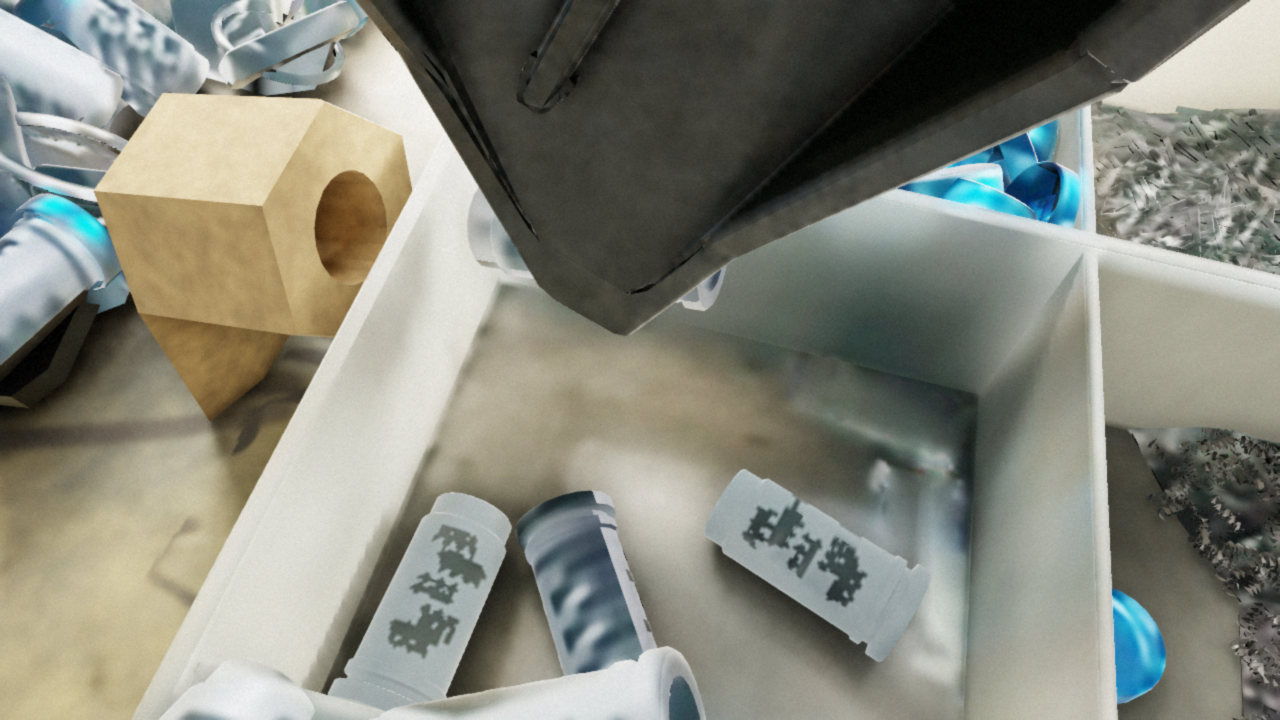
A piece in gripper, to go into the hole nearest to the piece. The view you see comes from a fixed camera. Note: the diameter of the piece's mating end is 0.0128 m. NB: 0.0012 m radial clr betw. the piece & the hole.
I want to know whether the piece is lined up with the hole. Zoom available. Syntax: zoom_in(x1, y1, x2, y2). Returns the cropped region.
zoom_in(240, 110, 540, 410)
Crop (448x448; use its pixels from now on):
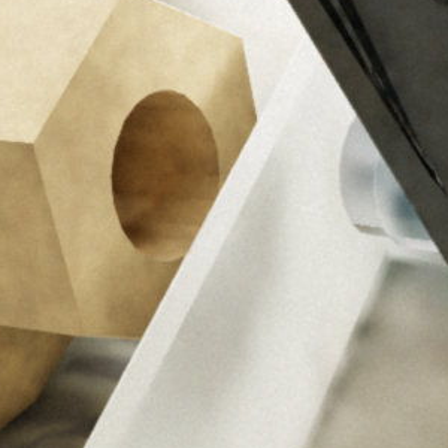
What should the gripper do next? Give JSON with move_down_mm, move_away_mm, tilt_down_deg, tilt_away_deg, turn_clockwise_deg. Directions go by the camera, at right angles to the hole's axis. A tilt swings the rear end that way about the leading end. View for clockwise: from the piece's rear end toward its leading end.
{"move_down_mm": 2.5, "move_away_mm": -1.2, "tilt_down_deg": -2, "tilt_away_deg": -1, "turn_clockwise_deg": 0}
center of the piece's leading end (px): (371, 166)
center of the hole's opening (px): (168, 176)
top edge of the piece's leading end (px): (378, 98)
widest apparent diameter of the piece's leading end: 136 px
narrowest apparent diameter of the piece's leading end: 66 px
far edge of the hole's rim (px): (219, 180)
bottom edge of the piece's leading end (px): (364, 234)
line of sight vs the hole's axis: 52°
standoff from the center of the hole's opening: 20 mm
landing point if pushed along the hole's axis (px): (178, 149)
